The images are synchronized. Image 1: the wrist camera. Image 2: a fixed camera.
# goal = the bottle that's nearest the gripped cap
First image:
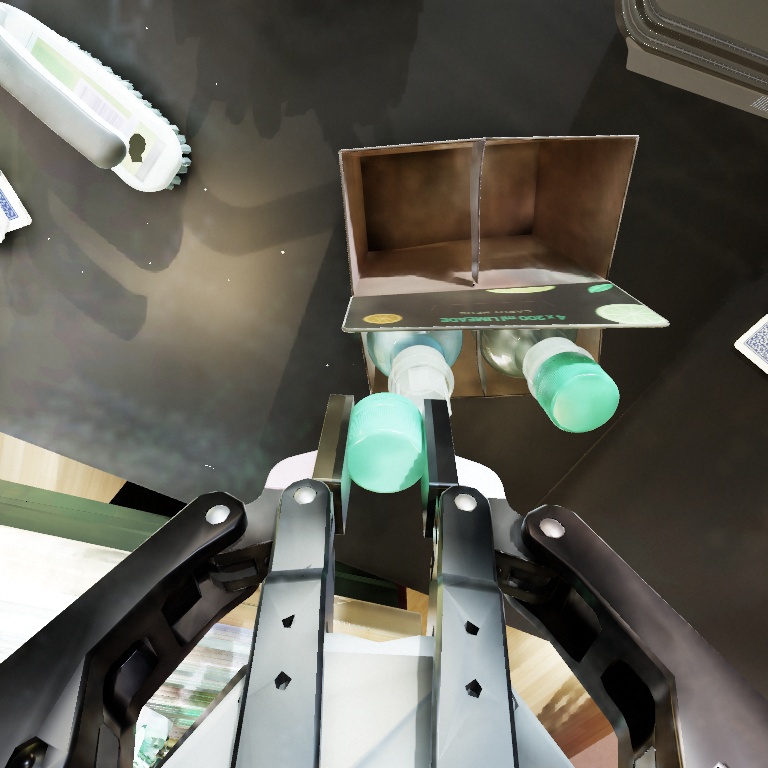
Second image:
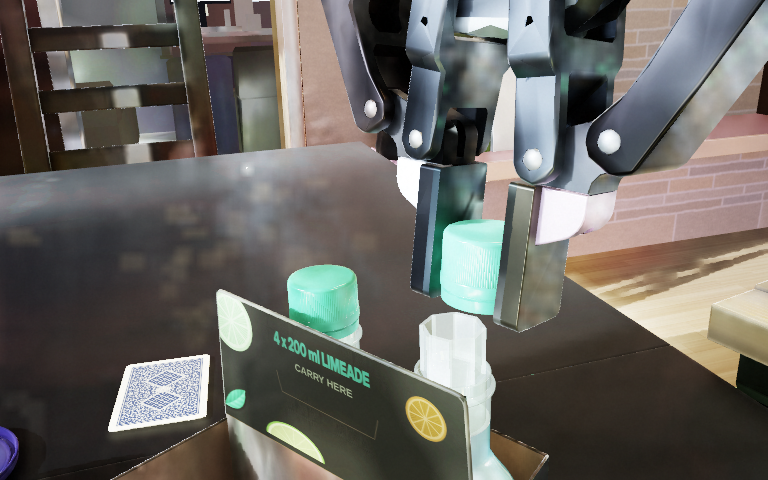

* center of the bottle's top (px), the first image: [424, 409]
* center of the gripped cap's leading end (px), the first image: [385, 423]
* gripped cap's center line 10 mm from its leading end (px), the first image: [385, 443]
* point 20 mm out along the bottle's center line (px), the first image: [429, 441]
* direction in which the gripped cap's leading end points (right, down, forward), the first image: [0.01, -0.52, 0.86]
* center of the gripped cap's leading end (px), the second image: [484, 297]
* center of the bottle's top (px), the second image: [452, 326]
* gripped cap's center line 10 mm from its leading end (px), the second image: [486, 263]
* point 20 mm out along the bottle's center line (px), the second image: [452, 265]
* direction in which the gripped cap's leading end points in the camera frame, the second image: [-0.01, 0.96, 0.29]
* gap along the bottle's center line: 15 mm
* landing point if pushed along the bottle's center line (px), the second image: [484, 344]
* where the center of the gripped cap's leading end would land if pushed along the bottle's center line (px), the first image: [386, 401]
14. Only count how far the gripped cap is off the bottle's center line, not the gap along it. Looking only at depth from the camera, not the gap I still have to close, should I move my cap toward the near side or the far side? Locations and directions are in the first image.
Toward the far side.
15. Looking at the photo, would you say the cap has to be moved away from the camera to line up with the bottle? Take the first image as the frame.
Yes
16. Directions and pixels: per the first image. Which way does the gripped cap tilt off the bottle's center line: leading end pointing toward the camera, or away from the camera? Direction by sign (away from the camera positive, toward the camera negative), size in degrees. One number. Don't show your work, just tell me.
-4
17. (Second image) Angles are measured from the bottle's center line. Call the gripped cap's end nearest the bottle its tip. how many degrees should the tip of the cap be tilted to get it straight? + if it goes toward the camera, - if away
-3°
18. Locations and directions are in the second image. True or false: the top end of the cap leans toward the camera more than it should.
False
